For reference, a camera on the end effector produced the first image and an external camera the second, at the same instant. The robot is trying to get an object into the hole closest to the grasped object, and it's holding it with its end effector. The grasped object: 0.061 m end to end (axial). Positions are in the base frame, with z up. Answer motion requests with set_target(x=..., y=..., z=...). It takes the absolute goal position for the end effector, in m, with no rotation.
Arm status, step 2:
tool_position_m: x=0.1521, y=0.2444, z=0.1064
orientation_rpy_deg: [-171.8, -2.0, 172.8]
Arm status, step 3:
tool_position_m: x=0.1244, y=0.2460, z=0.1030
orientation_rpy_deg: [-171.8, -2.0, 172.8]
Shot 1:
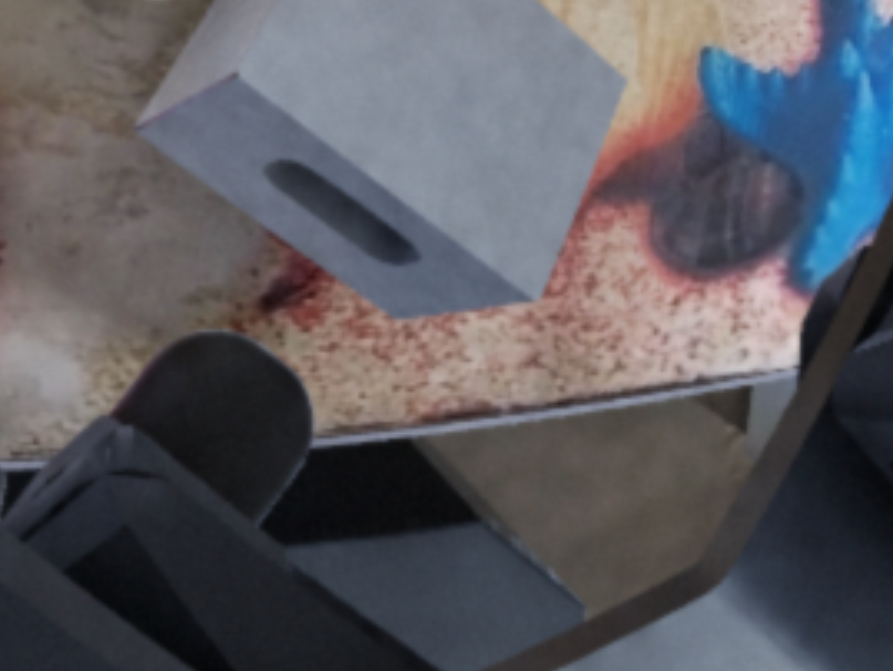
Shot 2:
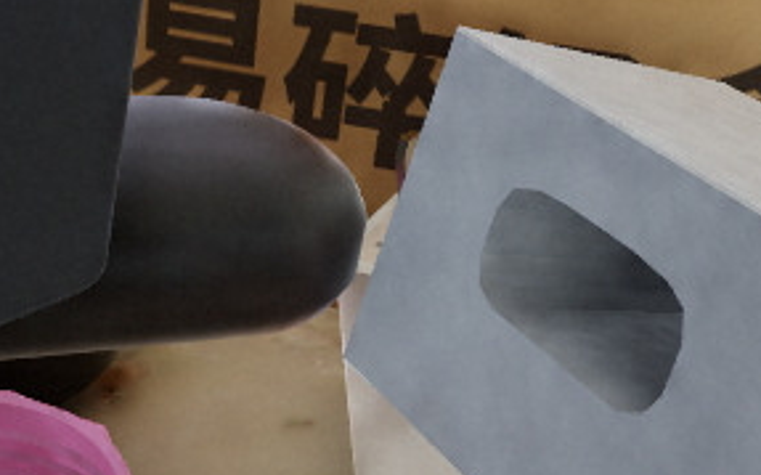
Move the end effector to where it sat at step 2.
set_target(x=0.1521, y=0.2444, z=0.1064)
